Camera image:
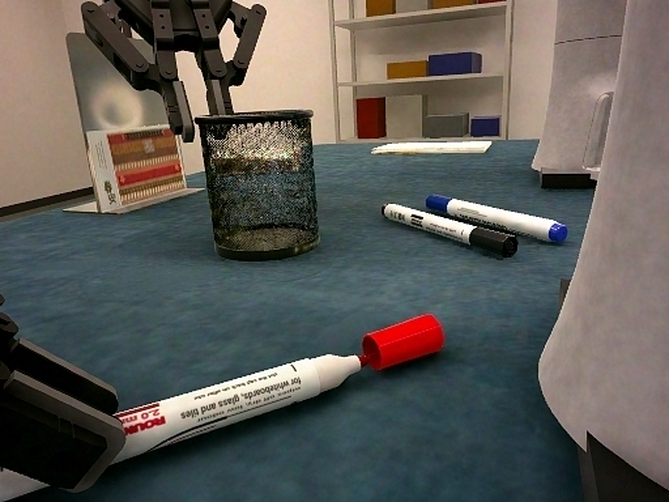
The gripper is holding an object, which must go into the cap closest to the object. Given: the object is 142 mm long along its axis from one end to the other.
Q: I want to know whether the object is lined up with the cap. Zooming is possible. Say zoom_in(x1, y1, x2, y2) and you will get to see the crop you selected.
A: zoom_in(280, 280, 420, 420)
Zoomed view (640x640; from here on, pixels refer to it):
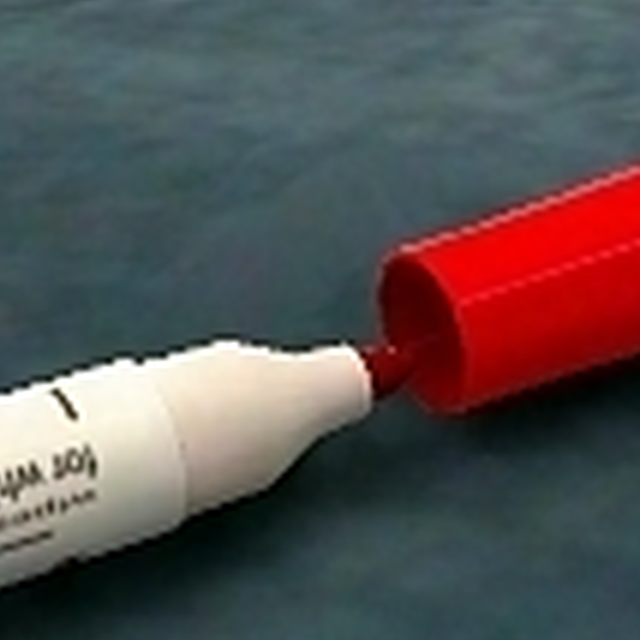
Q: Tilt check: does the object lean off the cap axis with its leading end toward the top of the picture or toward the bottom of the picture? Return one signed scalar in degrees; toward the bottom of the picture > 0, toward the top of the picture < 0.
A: 1
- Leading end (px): x=411, y=362
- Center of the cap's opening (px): x=421, y=332
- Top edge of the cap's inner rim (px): x=397, y=261
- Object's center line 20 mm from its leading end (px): x=212, y=424
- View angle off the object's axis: 63 degrees
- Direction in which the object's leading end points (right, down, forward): [0.88, -0.17, 0.45]
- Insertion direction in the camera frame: [0.87, -0.19, 0.45]
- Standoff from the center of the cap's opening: 2 mm
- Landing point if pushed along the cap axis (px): x=432, y=355
